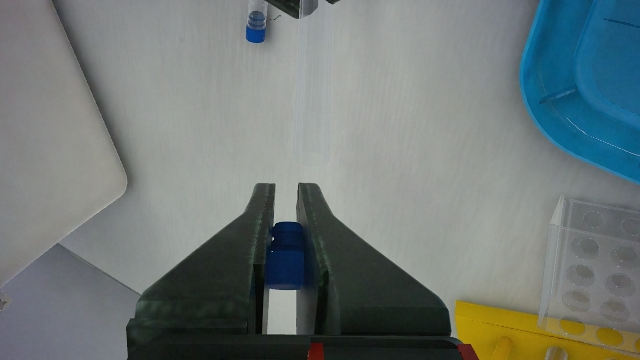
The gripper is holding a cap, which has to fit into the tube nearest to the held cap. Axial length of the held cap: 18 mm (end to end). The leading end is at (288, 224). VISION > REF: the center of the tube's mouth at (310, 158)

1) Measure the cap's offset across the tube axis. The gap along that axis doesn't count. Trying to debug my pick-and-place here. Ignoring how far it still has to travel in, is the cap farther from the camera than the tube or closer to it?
Closer
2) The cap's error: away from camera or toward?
Toward the camera.
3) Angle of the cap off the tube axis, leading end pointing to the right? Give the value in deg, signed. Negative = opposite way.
-2
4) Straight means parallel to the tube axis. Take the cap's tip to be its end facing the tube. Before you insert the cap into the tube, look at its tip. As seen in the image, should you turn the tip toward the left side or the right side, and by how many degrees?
The right side, 2 degrees
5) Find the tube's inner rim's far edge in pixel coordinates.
(310, 164)
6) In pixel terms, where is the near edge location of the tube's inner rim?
(311, 151)
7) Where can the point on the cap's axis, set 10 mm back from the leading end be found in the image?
(287, 259)
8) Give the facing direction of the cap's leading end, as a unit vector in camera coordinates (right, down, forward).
[0.00, -0.94, 0.34]
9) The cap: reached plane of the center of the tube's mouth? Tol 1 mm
No
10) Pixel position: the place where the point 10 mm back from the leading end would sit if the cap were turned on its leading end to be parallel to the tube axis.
(286, 258)
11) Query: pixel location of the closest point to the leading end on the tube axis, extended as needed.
(308, 228)
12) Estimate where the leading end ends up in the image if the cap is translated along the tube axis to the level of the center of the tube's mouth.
(291, 153)
